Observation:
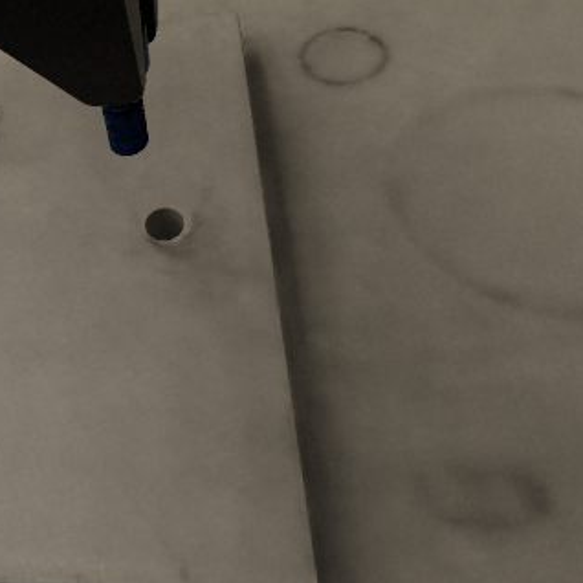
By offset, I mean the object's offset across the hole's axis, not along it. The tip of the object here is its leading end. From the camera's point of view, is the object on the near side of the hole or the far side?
The far side.
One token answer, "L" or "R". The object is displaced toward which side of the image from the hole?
L
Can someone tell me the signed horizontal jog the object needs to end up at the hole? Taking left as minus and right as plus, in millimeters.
+4.0 mm
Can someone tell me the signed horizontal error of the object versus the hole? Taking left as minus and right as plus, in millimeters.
-4.0 mm
